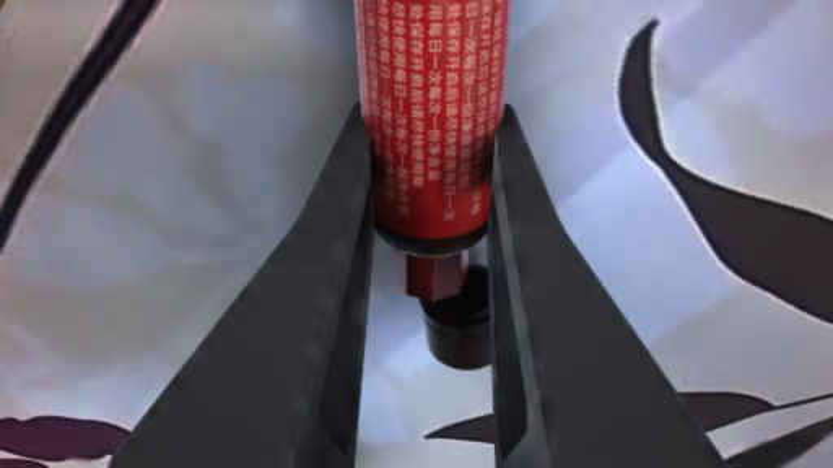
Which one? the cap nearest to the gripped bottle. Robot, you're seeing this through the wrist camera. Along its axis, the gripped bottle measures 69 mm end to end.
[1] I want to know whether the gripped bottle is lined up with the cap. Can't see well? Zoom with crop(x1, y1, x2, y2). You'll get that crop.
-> crop(270, 70, 580, 380)
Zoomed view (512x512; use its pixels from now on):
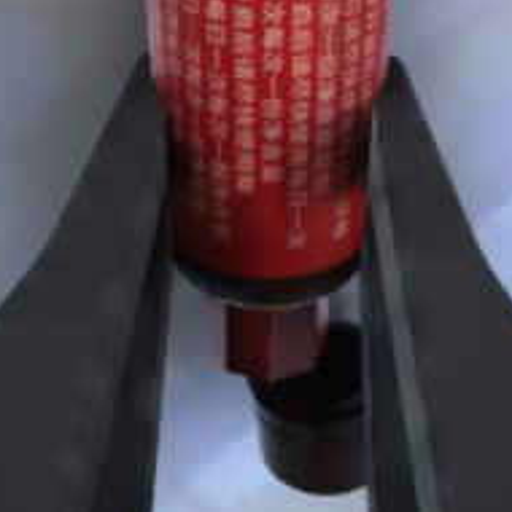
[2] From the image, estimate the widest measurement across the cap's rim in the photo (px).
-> 114
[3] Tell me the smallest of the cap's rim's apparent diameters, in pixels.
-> 78
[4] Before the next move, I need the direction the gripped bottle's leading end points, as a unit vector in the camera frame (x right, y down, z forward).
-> [0.01, 0.79, 0.62]
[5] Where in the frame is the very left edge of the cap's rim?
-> (264, 371)
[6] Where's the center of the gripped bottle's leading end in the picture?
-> (266, 341)
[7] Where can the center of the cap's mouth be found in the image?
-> (320, 363)
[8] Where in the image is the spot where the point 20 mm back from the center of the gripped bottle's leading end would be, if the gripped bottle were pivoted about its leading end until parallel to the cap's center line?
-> (247, 217)
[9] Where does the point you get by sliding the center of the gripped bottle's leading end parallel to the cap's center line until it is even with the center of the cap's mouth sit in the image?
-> (271, 376)
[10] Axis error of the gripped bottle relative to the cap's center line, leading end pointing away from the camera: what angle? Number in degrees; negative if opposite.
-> -0.4
